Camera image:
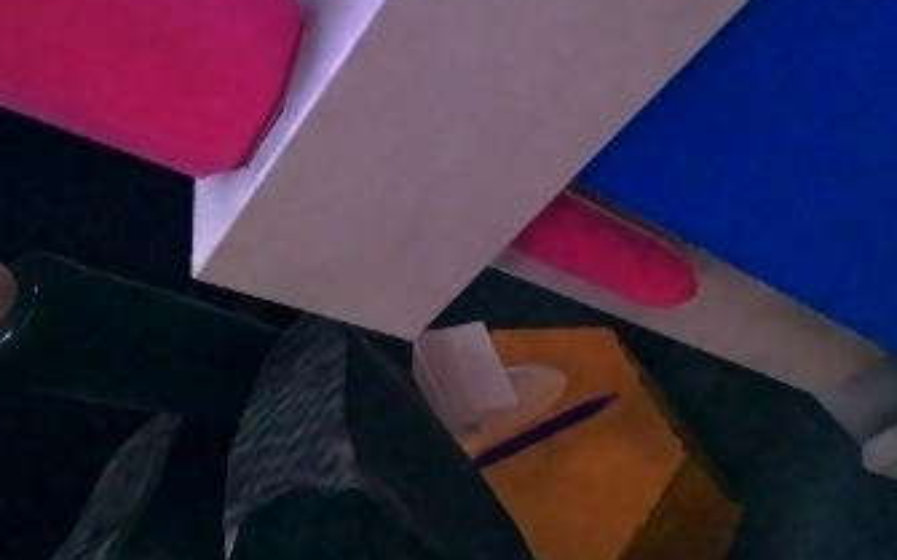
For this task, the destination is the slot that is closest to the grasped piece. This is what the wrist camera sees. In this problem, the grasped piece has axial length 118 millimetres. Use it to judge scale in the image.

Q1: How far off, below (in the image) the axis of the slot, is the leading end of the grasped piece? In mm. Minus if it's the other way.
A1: +4.2
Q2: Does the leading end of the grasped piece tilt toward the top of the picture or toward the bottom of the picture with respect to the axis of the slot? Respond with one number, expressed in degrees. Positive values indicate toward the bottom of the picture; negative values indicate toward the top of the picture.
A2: -9
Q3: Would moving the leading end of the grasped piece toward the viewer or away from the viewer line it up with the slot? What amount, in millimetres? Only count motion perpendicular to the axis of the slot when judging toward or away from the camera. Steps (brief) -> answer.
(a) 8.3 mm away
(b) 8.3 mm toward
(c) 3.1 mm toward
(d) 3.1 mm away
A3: Leading end at [503, 434], slot at [535, 435]
Gap along the axis ≈ 13.8 mm
Pushed straight in, it lands at [534, 459]
Its miss has a component of 13.5 px toward the viewer
Scale that way ≈ 4.36 px/mm
Offset = 13.5 / 4.36 = 3.1 mm
Answer: d
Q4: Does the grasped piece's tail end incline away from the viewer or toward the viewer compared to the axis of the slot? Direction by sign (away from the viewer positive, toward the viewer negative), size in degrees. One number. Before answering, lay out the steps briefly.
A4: Leading end at [503, 434]
50 mm back along its center line: [374, 402]
If it were straight, that would be at [359, 314]
The difference has a component of 54.8 px toward the viewer
At about 4.35 px/mm, that's 54.8 / 4.35 = 12.6 mm
Its tail end leans asin(12.6 / 50) = 15° that way, so its leading end points away from the viewer
Answer: -15
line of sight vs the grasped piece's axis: 22°
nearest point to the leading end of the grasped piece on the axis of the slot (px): [505, 409]
